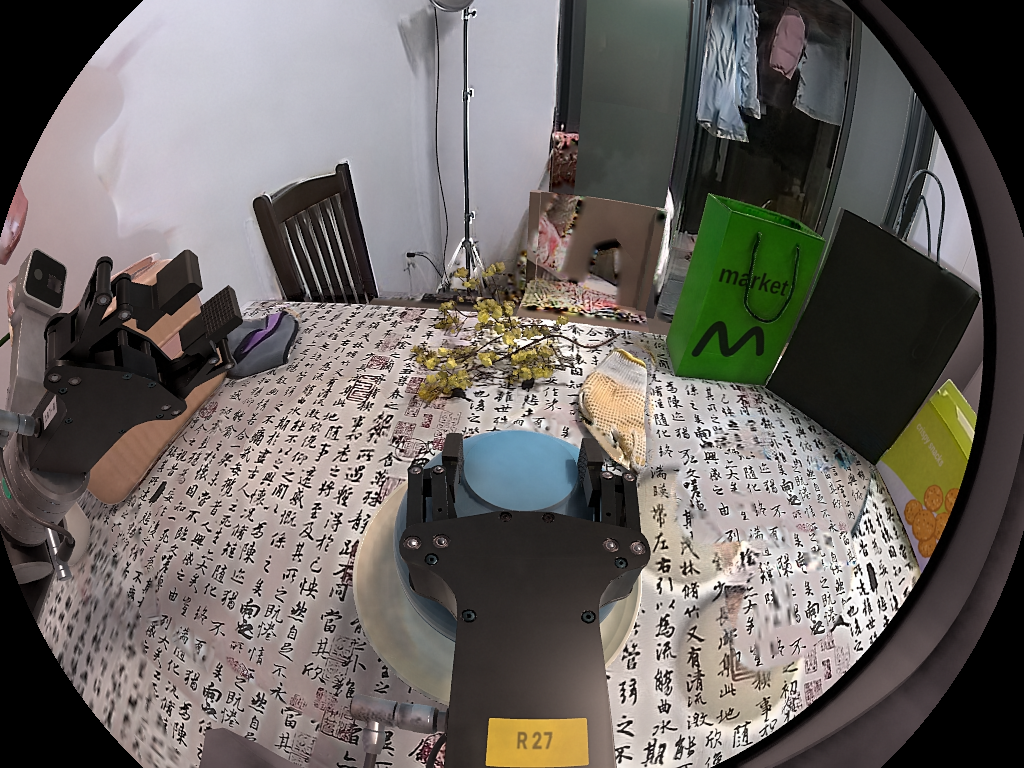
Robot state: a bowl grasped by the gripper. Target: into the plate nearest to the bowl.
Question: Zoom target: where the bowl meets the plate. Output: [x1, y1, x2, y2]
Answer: [270, 268, 770, 768]
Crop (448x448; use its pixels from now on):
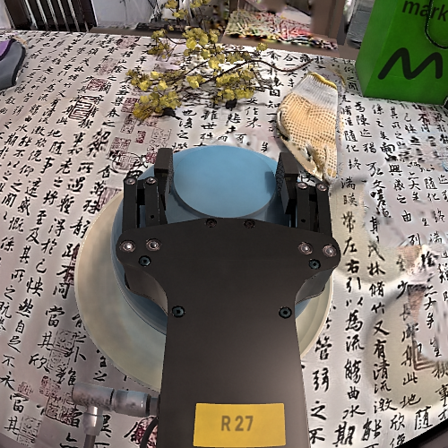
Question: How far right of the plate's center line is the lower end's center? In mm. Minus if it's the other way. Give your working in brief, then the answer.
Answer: Lower end at [217, 249], plate at [202, 267]
Gap along the axis ≈ 17.1 mm
Pushed straight in, it lands at [217, 257]
Its miss has a component of 14.1 px right
Scale that way ≈ 1.32 px/mm
Offset = 14.1 / 1.32 = 10.7 mm
=> 10.7
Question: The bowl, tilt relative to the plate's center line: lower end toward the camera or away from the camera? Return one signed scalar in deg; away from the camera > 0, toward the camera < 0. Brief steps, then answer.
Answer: Lower end at [217, 249]
50 mm back along its center line: [221, 205]
If it were straight, that would be at [220, 217]
The difference has a component of 13.0 px away from the camera
At about 1.42 px/mm, that's 13.0 / 1.42 = 9.2 mm
Its top leans asin(9.2 / 50) = 11° that way, so its lower end points toward the camera
=> -11
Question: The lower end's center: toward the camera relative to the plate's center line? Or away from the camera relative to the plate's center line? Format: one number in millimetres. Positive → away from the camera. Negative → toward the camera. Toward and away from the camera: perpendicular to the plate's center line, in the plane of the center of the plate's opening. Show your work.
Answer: Lower end at [217, 249], plate at [202, 267]
Gap along the axis ≈ 17.1 mm
Pushed straight in, it lands at [217, 257]
Its miss has a component of 10.3 px away from the camera
Scale that way ≈ 1.19 px/mm
Offset = 10.3 / 1.19 = 8.7 mm
=> 8.7
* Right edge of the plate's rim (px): [328, 264]
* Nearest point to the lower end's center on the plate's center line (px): [202, 260]
